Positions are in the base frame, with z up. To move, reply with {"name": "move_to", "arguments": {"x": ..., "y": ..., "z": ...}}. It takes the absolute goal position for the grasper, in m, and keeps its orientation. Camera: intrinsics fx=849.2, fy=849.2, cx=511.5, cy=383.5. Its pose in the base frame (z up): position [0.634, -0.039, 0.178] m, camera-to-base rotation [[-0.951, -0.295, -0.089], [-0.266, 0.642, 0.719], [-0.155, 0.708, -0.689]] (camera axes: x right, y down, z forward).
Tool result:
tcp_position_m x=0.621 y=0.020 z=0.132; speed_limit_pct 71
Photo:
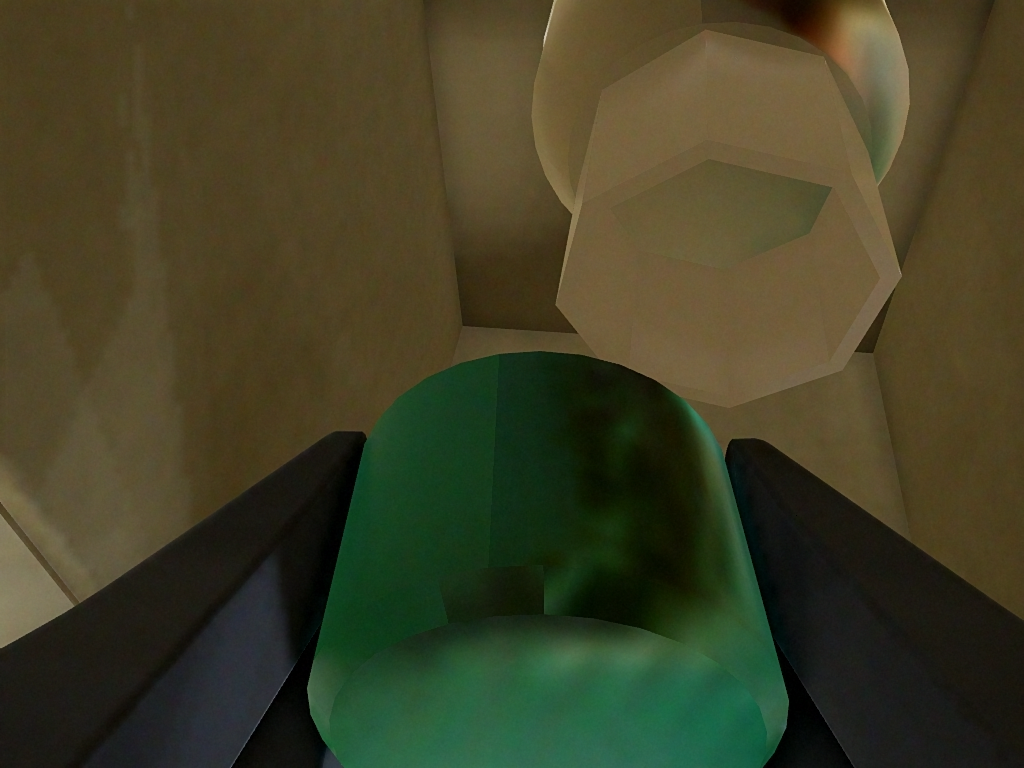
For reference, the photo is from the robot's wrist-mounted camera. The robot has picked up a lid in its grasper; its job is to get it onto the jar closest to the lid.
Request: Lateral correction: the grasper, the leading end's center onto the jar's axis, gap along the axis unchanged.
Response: {"name": "move_to", "arguments": {"x": 0.613, "y": 0.001, "z": 0.132}}
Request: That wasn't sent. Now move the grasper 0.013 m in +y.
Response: {"name": "move_to", "arguments": {"x": 0.621, "y": 0.033, "z": 0.132}}
